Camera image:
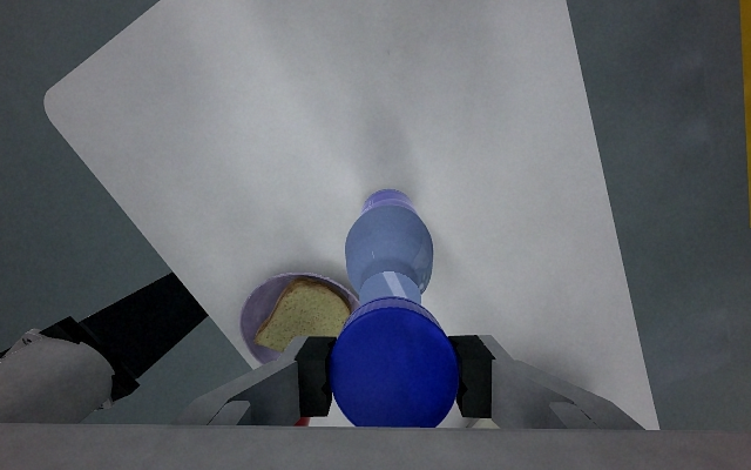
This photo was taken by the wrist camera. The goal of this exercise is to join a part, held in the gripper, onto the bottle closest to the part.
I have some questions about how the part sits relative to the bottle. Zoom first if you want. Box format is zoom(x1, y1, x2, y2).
zoom(240, 130, 510, 400)
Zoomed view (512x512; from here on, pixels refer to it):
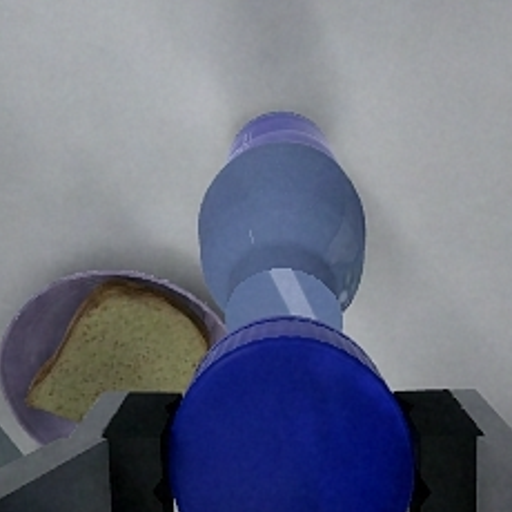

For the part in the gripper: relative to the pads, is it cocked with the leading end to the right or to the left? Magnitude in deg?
right, 1°

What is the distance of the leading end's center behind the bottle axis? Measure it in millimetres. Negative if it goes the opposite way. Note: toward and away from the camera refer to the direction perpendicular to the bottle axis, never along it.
-5.9

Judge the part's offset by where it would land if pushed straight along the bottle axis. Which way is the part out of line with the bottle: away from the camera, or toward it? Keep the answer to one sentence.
It is out of line toward the camera.

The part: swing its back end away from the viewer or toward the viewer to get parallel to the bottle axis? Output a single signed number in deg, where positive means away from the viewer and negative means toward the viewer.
23
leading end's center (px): x=286, y=418
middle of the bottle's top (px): x=284, y=321
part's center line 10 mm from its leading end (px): x=287, y=441
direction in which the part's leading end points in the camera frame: [0.05, 0.08, 1.00]
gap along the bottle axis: 43.0 mm
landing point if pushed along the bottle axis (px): x=282, y=303
